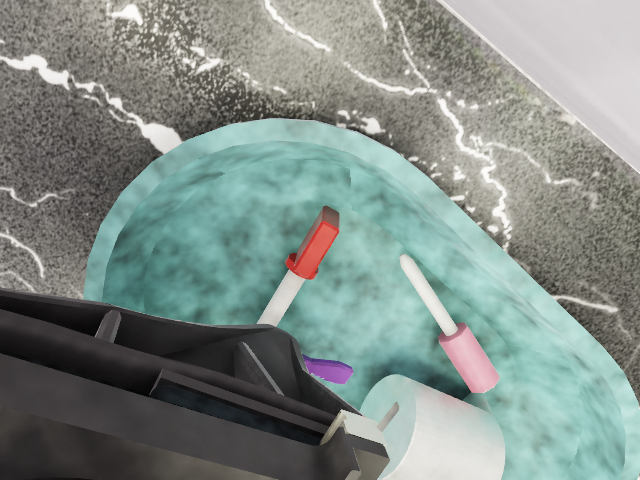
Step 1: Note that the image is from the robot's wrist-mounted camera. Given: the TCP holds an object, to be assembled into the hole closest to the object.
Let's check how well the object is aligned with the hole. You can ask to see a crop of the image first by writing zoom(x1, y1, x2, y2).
zoom(290, 340, 430, 480)
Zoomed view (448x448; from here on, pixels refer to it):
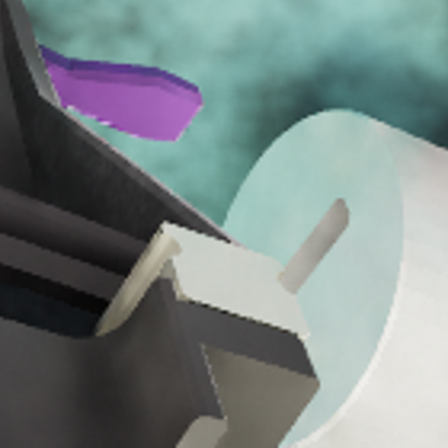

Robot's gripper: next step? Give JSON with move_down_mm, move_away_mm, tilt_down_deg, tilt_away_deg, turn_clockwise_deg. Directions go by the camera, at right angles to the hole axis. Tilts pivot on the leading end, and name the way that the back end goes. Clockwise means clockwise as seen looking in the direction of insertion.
{"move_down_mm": 6.4, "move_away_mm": -2.2, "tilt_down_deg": 2, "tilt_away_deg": 0, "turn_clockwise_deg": 3}
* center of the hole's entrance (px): (296, 271)
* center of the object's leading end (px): (157, 161)
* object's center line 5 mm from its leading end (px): (124, 146)
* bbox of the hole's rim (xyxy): [243, 192, 352, 350]
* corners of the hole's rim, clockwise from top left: (341, 192), (352, 219), (252, 350), (243, 321)
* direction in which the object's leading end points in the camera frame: [0.83, 0.46, 0.31]
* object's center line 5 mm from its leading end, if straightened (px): (124, 148)
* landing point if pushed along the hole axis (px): (303, 218)
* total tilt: 2.0 degrees
